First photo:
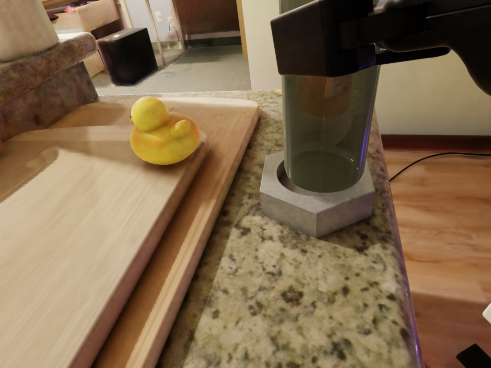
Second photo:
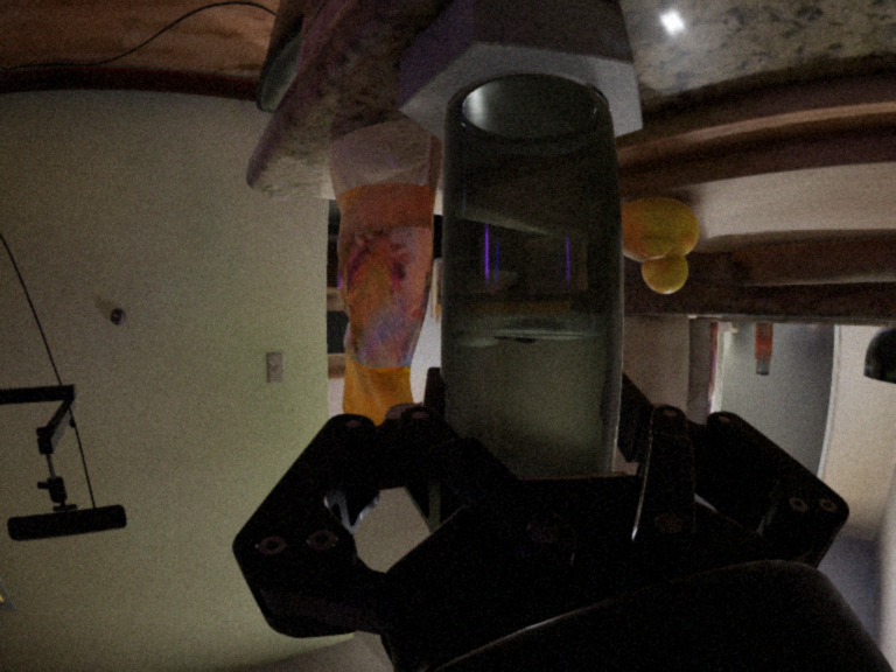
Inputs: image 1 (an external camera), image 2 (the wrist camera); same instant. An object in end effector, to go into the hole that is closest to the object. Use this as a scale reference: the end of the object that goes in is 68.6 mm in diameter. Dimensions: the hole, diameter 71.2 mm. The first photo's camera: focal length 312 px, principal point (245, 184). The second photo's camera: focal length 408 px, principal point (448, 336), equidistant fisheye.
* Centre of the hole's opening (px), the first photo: (314, 171)
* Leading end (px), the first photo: (322, 172)
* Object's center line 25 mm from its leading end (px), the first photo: (324, 149)
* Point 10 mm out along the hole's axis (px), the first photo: (314, 162)
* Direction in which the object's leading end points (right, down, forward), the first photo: [0.11, 0.78, 0.62]
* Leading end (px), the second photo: (527, 110)
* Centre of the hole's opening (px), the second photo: (528, 114)
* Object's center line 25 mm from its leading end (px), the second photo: (530, 164)
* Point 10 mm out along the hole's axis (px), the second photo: (529, 133)
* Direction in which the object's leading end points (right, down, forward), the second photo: [0.01, -1.00, -0.04]
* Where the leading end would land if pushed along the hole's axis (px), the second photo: (527, 103)
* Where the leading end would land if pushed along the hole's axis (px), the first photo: (322, 175)

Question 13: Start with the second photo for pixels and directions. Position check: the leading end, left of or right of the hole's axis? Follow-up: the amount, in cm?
0.0 cm

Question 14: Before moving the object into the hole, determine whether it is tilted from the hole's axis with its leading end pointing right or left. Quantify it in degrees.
1° right

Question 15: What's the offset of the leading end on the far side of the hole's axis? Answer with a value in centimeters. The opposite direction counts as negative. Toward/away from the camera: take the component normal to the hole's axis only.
-1.0

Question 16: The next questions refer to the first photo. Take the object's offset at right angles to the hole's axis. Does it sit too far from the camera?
No.

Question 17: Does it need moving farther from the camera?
Yes.
